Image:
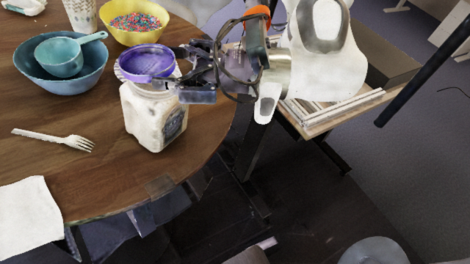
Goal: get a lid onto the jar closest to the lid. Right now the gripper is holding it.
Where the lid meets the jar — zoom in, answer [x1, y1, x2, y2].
[70, 10, 190, 130]
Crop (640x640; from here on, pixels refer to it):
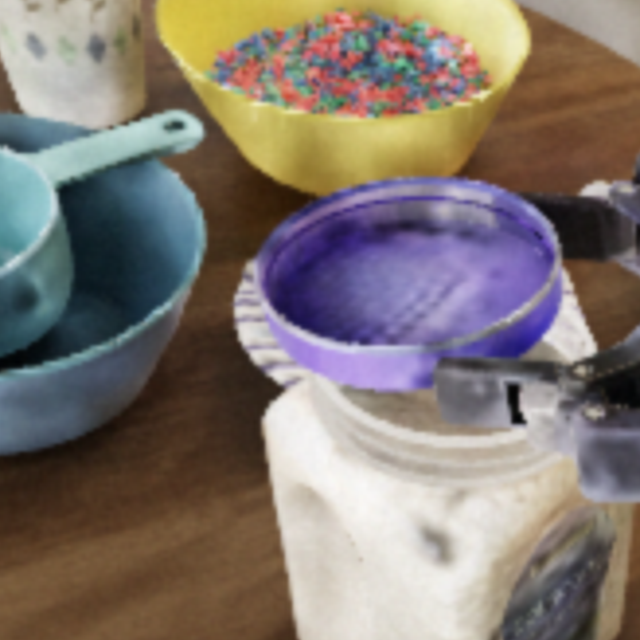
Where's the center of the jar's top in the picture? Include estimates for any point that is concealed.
(456, 345)
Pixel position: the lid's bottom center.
(418, 301)
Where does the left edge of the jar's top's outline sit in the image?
(308, 340)
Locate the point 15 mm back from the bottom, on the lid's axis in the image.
(410, 260)
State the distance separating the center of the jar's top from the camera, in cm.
50.7 cm
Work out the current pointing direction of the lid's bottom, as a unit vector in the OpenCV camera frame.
[-0.06, 0.65, 0.76]
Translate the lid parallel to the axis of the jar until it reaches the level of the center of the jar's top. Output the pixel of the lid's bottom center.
(420, 337)
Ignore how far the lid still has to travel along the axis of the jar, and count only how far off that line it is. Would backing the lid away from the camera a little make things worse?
Yes
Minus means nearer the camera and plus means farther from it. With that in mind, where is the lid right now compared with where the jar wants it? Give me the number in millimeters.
+4 mm
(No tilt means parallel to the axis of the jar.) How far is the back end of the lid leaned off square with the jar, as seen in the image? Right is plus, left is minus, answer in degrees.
-8°
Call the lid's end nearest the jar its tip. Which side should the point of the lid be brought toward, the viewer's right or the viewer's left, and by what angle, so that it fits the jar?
The viewer's left, 8°
